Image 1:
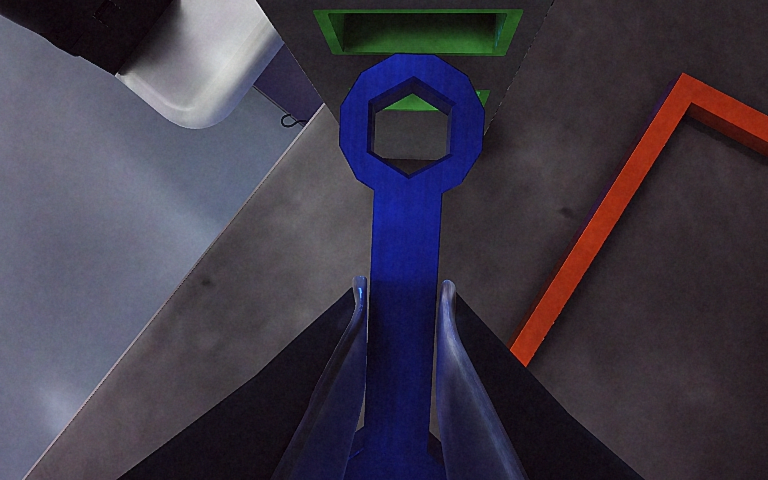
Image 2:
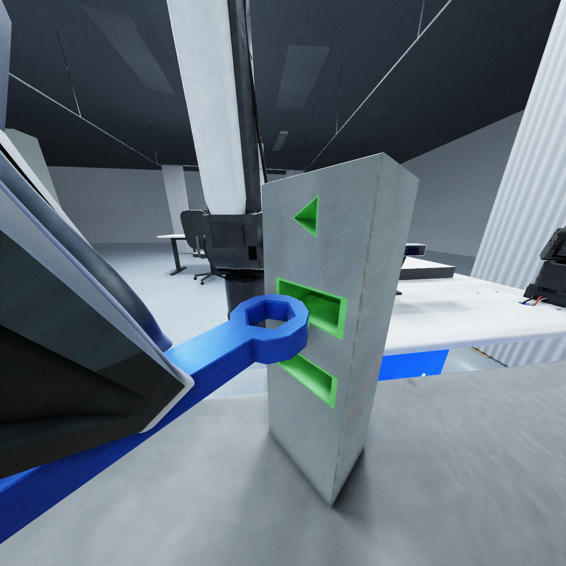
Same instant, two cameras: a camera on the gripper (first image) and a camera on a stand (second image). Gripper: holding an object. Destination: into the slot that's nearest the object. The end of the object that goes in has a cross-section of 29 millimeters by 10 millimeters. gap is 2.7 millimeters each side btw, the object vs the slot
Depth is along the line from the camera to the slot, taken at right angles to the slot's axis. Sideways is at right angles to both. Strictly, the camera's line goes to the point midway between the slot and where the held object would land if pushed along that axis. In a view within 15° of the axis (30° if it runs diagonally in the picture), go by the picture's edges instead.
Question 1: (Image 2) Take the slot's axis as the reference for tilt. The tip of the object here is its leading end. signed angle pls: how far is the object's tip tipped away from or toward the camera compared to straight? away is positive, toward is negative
-4°

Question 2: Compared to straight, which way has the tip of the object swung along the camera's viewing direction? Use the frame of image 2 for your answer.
Toward the camera

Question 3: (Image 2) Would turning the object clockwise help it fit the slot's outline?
No.

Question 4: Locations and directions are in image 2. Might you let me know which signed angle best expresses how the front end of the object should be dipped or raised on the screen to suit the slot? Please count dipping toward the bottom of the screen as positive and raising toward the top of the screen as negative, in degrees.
+5°
